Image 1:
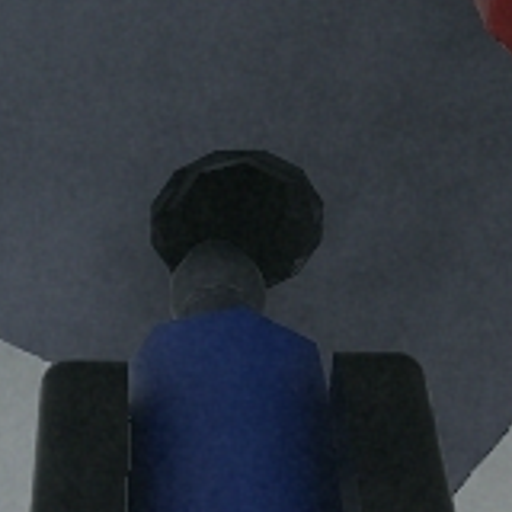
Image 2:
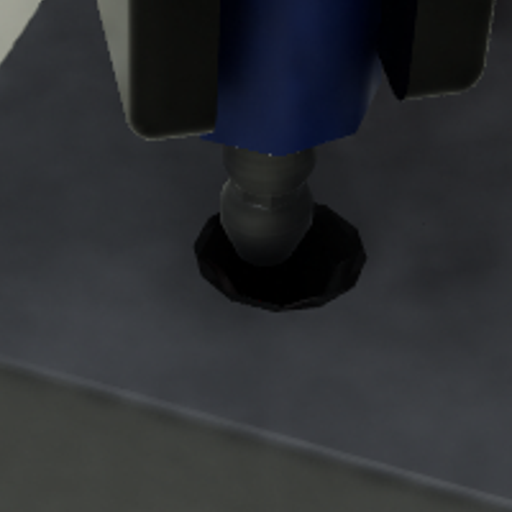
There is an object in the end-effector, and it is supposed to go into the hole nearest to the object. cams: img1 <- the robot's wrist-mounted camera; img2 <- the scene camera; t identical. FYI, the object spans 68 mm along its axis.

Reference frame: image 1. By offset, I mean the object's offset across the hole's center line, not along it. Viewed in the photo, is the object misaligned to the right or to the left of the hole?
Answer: Left
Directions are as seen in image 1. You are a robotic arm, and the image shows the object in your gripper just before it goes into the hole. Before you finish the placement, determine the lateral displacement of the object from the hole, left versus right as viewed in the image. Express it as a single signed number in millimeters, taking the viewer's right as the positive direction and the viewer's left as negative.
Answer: -2 mm
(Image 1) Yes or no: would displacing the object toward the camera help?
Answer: Yes
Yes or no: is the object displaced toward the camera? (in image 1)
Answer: No
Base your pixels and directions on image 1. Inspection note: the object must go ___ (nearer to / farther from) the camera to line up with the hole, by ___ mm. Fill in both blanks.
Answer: Nearer to, 2 mm
